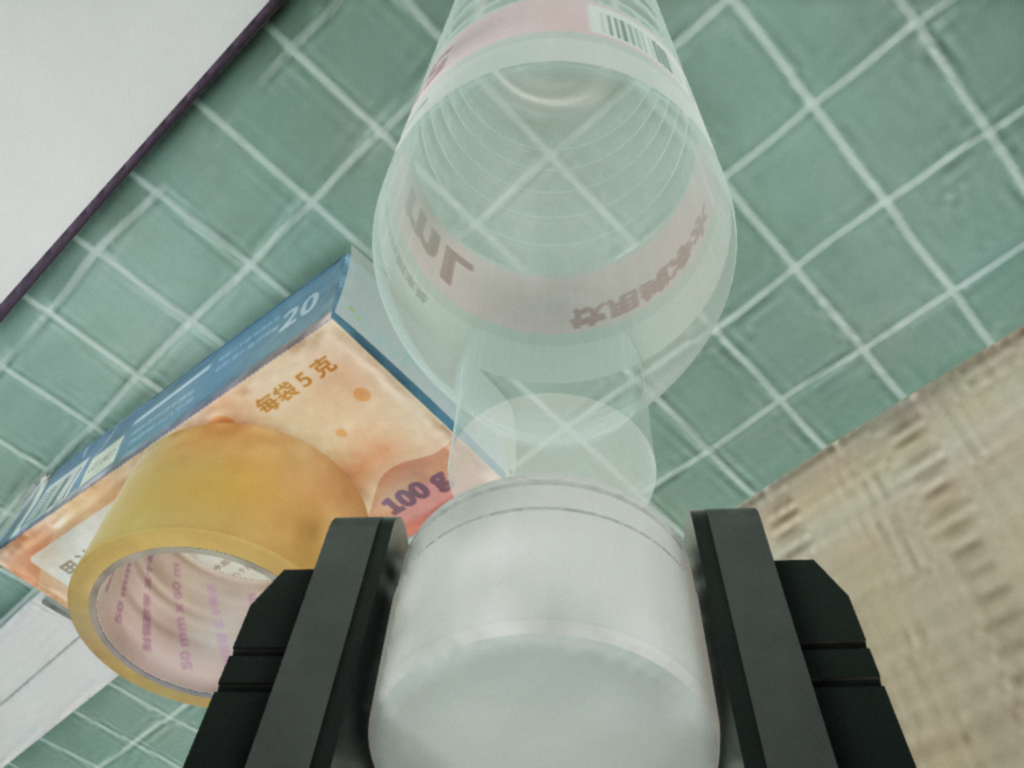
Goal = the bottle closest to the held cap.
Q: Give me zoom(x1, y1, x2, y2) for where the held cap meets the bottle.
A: zoom(350, 138, 980, 768)
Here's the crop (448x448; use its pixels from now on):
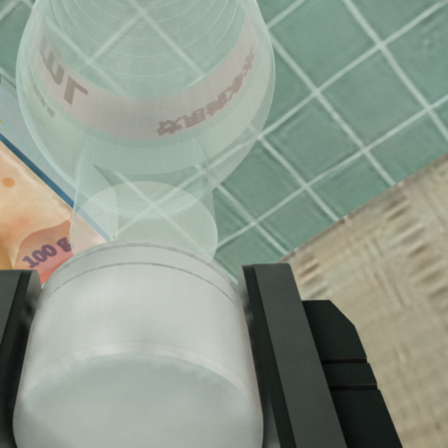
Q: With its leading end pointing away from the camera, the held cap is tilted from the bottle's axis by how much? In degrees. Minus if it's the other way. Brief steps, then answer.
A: Leading end at (139, 321)
20 mm back along its center line: (137, 436)
If it were straight, that would be at (138, 444)
The difference has a component of 7.6 px closer to the camera
At about 4.69 px/mm, that's 7.6 / 4.69 = 1.6 mm
Its rear end leans asin(1.6 / 20) = 5° that way, so its leading end points farther from the camera
Answer: 5
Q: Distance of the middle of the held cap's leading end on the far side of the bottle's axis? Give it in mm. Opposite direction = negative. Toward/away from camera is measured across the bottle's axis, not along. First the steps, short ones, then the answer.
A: Leading end at (139, 321), bottle at (143, 241)
Gap along the axis ≈ 19.9 mm
Pushed straight on, it lands at (140, 234)
Its miss has a component of 7.0 px closer to the camera
Scale that way ≈ 4.34 px/mm
Offset = 7.0 / 4.34 = 1.6 mm
Answer: -1.6
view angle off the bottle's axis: 41°
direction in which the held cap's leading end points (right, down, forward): [0.05, -0.51, 0.86]
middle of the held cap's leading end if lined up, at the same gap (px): (142, 328)
